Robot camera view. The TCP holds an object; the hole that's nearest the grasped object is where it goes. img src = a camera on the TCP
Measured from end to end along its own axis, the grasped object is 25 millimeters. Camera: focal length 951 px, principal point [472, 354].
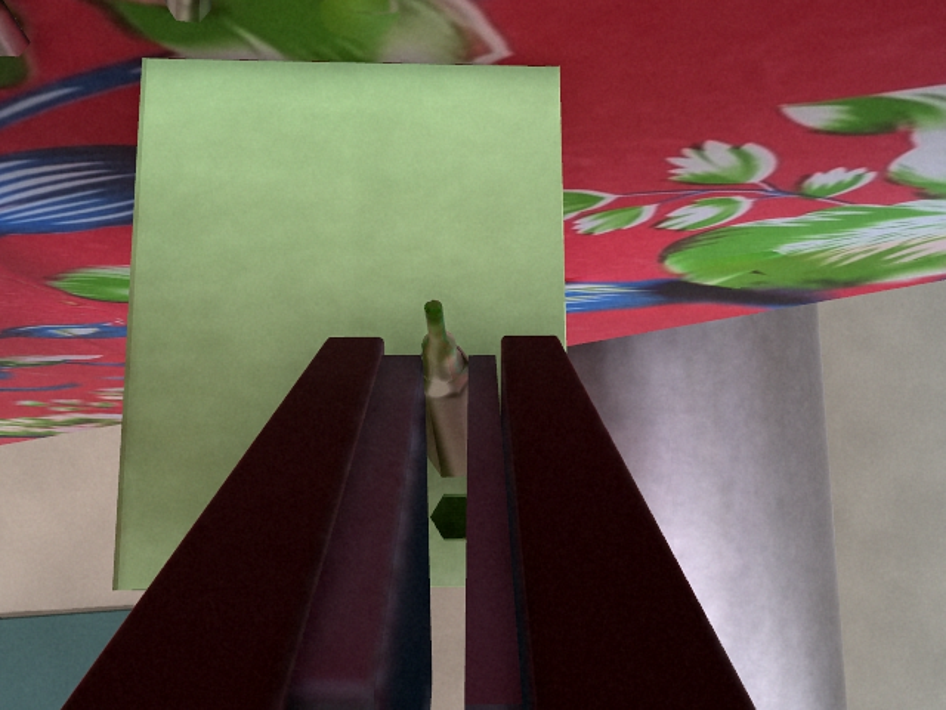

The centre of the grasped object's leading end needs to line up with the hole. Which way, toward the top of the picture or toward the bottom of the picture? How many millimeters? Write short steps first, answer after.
Leading end at [455, 459], hole at [458, 516]
Gap along the axis ≈ 27.6 mm
Pushed straight in, it lands at [446, 474]
Its miss has a component of 42.2 px toward the top of the picture
Scale that way ≈ 8.77 px/mm
Offset = 42.2 / 8.77 = 4.8 mm
=> down, 4.8 mm
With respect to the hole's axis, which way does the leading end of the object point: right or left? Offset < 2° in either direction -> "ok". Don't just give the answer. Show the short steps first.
Leading end at [455, 459]
20 mm back along its center line: [438, 343]
If it were straight, that would be at [467, 439]
The difference has a component of 28.8 px left
At about 14.76 px/mm, that's 28.8 / 14.76 = 2.0 mm
Its rear end leans asin(2.0 / 20) = 6° that way, so its leading end points right
=> right
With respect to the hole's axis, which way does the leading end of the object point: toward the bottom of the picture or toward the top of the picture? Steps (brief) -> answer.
Leading end at [455, 459]
20 mm back along its center line: [438, 343]
If it were straight, that would be at [467, 439]
The difference has a component of 98.0 px toward the top of the picture
At about 14.65 px/mm, that's 98.0 / 14.65 = 6.7 mm
Its rear end leans asin(6.7 / 20) = 20° that way, so its leading end points toward the bottom of the picture
=> down
